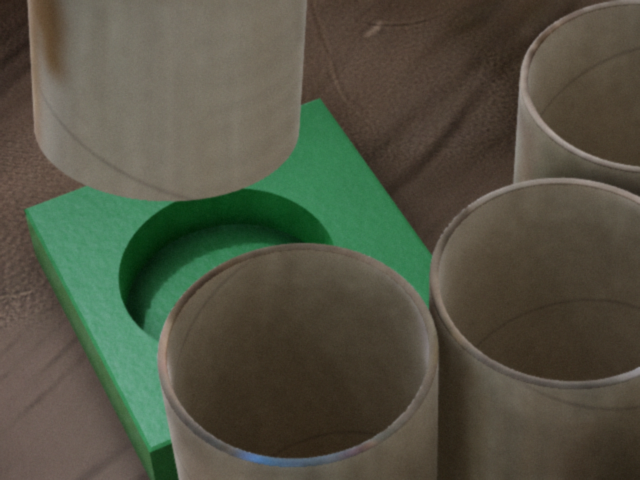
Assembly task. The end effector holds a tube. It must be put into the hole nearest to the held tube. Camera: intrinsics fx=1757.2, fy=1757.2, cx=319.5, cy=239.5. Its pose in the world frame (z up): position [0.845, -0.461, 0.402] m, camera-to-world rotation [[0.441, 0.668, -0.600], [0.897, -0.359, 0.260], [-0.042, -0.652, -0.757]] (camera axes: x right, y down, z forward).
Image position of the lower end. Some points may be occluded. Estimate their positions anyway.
(167, 122)
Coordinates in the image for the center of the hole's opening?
(228, 269)
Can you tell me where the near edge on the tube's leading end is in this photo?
(180, 201)
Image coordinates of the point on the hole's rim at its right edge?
(336, 254)
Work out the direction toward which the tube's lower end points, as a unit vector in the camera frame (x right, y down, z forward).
[-0.06, 0.79, 0.61]
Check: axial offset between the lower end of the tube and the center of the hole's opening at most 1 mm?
No
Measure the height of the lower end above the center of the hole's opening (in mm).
92 mm
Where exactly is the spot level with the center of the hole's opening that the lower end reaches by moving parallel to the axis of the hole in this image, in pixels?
(203, 359)
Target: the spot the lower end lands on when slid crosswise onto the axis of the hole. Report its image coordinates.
(197, 28)
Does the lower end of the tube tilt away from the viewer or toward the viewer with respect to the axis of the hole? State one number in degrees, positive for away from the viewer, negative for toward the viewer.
-11
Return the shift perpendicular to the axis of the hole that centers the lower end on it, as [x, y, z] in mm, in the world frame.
[-26.1, 19.0, 0.0]
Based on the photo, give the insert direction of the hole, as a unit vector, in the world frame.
[0.00, 0.00, -1.00]
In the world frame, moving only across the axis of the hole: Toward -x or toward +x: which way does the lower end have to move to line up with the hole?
-x
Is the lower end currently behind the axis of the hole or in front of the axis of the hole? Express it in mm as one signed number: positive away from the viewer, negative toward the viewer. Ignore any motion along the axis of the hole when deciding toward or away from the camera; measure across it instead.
-31
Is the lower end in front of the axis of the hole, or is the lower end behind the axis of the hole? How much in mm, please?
In front, 31 mm
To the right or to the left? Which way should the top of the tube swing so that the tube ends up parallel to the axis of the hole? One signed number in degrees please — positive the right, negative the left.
-7
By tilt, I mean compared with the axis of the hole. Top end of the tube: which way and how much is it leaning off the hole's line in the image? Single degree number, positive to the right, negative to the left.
7°
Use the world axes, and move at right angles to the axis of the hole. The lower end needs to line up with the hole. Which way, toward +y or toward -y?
+y
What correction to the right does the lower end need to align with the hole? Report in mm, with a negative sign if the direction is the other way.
10
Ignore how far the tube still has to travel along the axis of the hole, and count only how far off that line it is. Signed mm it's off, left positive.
10 mm
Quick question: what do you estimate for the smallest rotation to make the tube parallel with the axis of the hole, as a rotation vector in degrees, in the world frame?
[10, 8, 0]
